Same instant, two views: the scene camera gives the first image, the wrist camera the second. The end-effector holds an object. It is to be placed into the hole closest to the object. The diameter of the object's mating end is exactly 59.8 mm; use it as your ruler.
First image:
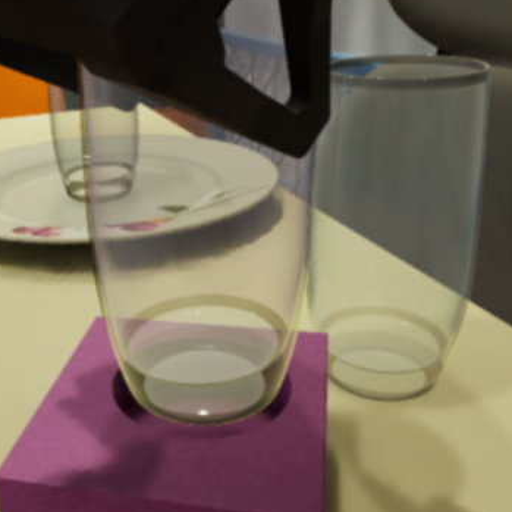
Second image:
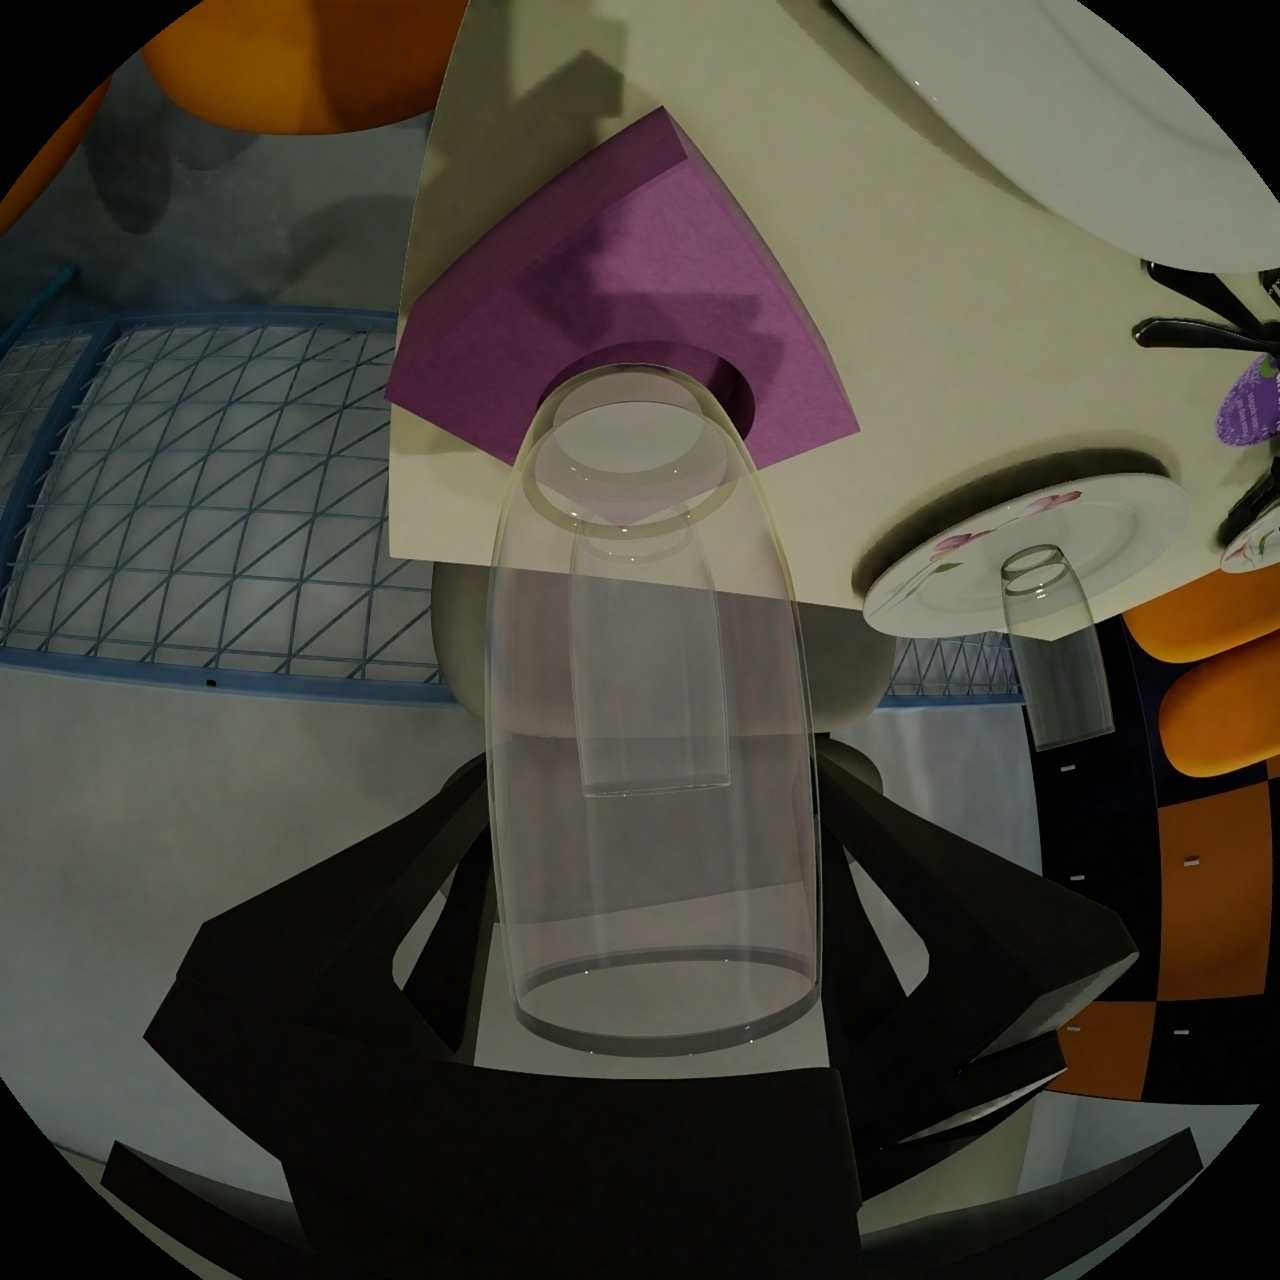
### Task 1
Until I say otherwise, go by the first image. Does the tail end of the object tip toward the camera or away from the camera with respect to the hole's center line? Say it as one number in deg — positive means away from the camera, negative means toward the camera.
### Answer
-1
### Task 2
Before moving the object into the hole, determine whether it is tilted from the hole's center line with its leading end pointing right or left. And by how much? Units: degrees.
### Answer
right, 1°
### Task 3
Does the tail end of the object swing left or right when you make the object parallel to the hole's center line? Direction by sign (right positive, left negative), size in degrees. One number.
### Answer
1
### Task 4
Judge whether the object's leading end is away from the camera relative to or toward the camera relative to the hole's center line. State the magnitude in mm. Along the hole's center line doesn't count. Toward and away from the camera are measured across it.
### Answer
toward, 5.9 mm
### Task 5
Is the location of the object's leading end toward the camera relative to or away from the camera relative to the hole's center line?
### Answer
toward
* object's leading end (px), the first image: (204, 382)
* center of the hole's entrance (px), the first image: (200, 382)
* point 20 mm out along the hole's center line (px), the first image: (199, 331)
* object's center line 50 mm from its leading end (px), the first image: (198, 245)
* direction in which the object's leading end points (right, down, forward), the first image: [0.07, 0.92, 0.39]
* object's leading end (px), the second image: (628, 427)
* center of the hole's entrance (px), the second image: (645, 423)
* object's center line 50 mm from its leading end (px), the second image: (640, 595)
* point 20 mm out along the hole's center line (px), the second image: (652, 480)
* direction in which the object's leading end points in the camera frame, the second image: [-0.06, -0.94, 0.34]
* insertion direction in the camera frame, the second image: [-0.07, -0.95, 0.31]
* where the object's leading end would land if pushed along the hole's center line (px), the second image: (627, 417)
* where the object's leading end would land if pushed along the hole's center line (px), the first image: (204, 392)
